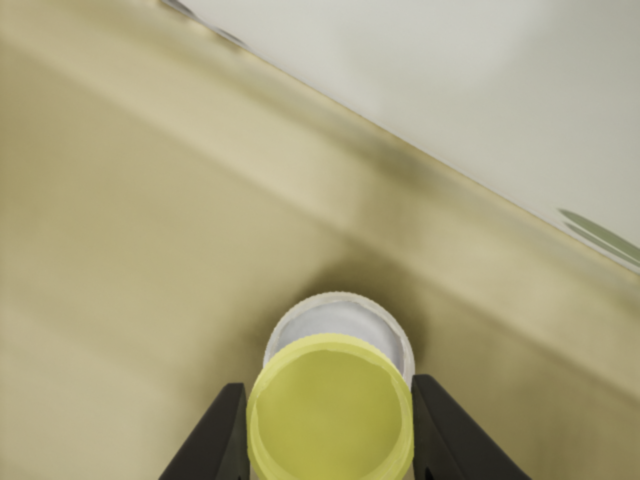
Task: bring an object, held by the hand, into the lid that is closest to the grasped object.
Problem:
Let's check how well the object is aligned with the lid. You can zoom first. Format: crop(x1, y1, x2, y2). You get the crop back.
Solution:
crop(110, 140, 450, 480)
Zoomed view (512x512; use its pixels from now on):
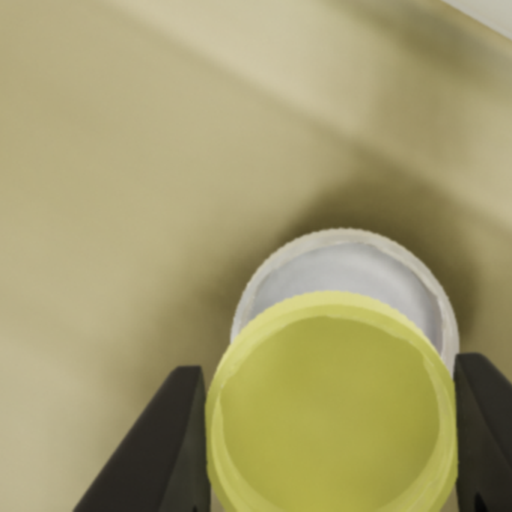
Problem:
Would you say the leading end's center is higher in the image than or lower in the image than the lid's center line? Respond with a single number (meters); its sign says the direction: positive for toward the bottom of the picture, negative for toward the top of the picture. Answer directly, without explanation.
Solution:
-0.0043
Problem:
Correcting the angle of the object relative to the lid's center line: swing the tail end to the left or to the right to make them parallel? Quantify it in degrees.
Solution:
0°
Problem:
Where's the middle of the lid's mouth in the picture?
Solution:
[345, 349]
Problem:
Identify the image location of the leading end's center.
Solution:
[330, 407]
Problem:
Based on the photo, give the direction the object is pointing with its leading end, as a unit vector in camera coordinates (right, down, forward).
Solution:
[-0.01, -0.03, 1.00]
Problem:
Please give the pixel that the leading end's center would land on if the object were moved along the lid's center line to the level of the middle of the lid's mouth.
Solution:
[321, 324]
